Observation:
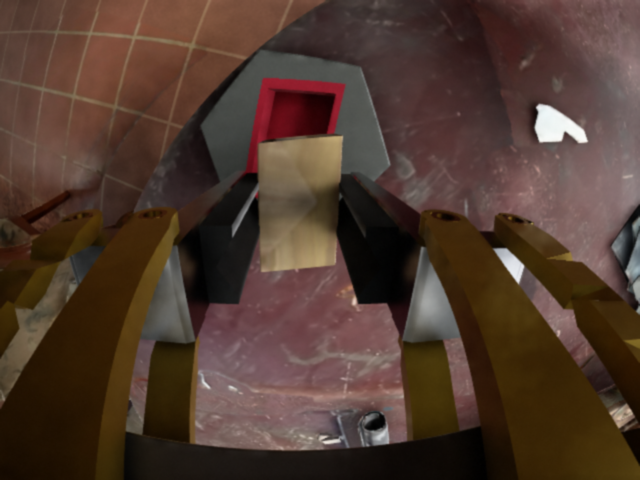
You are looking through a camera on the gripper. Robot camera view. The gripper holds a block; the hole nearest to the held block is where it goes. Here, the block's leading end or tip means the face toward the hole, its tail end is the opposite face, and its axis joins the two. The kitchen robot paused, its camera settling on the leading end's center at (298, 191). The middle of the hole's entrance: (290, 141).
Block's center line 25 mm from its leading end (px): (298, 205)
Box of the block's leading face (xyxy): [265, 133, 333, 245]
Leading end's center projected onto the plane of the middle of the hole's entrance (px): (307, 180)

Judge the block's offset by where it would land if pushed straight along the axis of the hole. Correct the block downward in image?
No

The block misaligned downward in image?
Yes

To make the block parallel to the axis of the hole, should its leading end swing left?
No

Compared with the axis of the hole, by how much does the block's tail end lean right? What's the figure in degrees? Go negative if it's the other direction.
10

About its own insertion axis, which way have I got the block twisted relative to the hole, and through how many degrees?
Counterclockwise, through 10 degrees.
